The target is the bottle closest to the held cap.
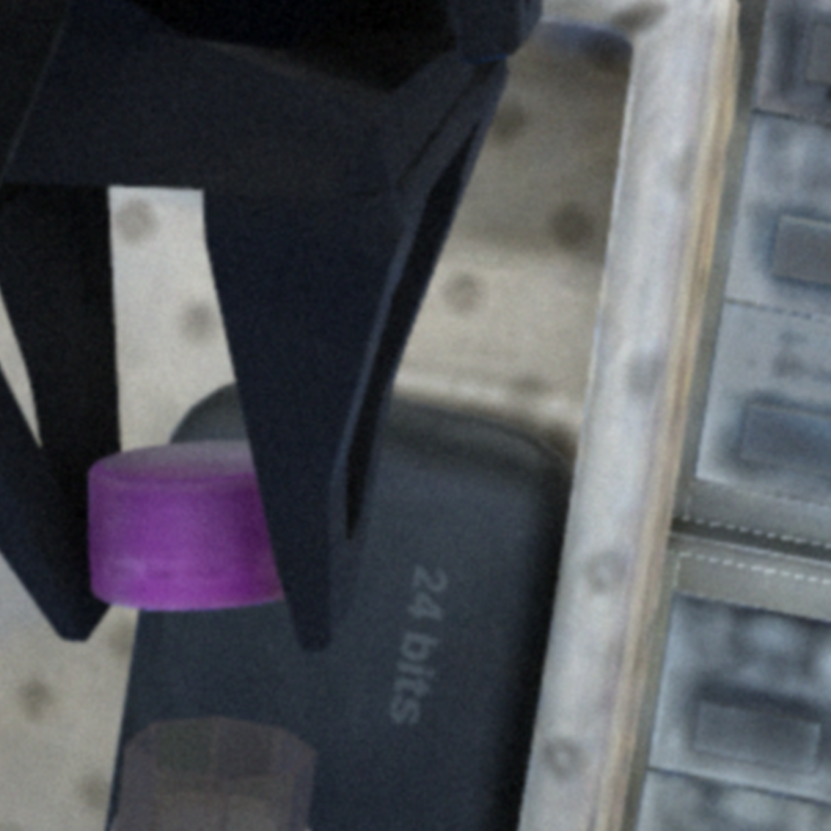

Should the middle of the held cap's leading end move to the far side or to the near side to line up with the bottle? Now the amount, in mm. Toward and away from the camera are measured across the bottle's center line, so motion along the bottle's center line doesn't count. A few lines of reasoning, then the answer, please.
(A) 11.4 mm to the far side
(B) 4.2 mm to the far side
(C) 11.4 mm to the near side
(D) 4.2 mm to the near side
Lower end at (210, 582), bottle at (222, 748)
Gap along the axis ≈ 21.8 mm
Pushed straight on, it lands at (192, 735)
Its miss has a component of 11.3 px to the far side
Scale that way ≈ 2.67 px/mm
Offset = 11.3 / 2.67 = 4.2 mm
Answer: D
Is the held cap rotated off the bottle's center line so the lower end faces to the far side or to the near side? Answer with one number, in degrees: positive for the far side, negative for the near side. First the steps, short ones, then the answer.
If it were straight, the held cap would be seen about 73° from end-on
It's seen about 76° from end-on
Its tail end leans 76 - 73 = 3° to the far side, so its lower end points to the near side
Answer: -3
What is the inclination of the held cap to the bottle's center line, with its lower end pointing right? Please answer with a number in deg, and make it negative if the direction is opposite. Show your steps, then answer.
Lower end at (210, 582)
10 mm back along its center line: (206, 509)
If it were straight, that would be at (219, 510)
The difference has a component of 12.5 px left
At about 7.82 px/mm, that's 12.5 / 7.82 = 1.6 mm
Its tail end leans asin(1.6 / 10) = 9° that way, so its lower end points right
Answer: 9
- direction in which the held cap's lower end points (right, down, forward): [0.00, 0.98, 0.19]
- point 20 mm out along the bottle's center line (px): (239, 607)
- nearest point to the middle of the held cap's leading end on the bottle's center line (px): (241, 594)
